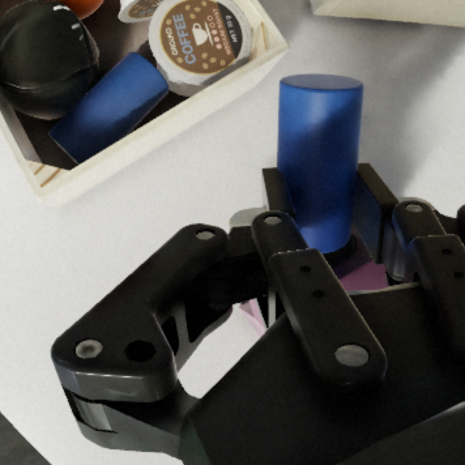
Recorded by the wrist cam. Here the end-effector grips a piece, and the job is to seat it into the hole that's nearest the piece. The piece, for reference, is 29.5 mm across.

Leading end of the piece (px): (312, 234)
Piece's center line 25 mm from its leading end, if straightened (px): (298, 176)
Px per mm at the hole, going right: 2.5
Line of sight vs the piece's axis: 60.1°
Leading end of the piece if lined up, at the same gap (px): (312, 232)
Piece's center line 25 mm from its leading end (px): (316, 175)
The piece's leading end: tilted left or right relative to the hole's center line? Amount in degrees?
15.0° left
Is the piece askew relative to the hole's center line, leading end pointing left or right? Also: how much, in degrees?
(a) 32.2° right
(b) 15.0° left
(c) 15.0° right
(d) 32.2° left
b
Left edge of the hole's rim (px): (278, 258)
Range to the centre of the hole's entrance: 18.8 cm
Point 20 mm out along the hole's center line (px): (306, 206)
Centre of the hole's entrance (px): (316, 249)
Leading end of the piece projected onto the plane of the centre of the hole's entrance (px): (316, 252)
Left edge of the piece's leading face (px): (273, 234)
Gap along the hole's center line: 8.3 mm
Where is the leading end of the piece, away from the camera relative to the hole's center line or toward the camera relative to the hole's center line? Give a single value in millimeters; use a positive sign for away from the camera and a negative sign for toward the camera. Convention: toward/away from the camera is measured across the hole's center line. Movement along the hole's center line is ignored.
-1.9
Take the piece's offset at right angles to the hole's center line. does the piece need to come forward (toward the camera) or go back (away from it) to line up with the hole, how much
back, 1.9 mm
